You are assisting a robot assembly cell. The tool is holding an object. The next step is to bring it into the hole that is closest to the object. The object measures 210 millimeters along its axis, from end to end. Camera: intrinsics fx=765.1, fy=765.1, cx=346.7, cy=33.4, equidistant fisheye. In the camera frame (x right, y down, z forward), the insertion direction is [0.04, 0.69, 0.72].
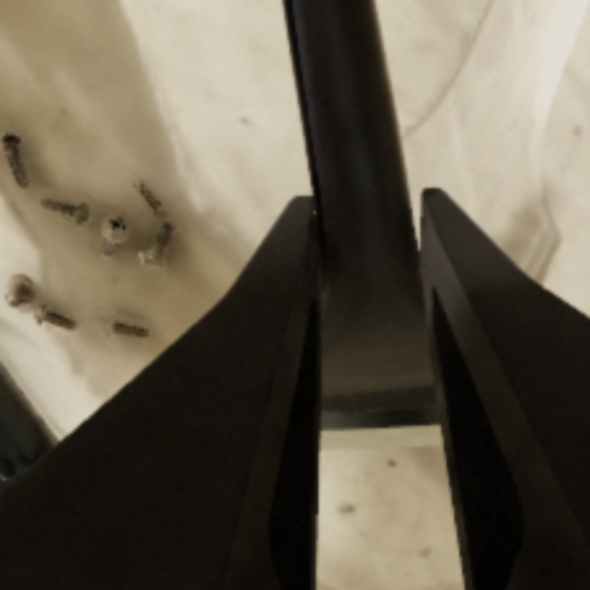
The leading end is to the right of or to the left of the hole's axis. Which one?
Left
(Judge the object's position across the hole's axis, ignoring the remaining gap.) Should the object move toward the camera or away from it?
away
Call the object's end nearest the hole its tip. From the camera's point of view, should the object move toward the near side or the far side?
Toward the far side.
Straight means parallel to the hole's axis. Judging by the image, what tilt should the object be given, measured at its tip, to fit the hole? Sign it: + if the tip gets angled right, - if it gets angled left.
-3.9°
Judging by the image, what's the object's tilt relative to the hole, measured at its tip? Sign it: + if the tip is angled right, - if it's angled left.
3.9°
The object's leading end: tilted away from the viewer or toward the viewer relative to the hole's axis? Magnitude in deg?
Away, 1.1°
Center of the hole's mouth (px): [428, 400]
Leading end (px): [399, 404]
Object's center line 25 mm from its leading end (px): [393, 375]
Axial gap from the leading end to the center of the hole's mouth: 1.5 mm
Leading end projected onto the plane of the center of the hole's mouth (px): [399, 406]
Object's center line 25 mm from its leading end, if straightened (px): [401, 374]
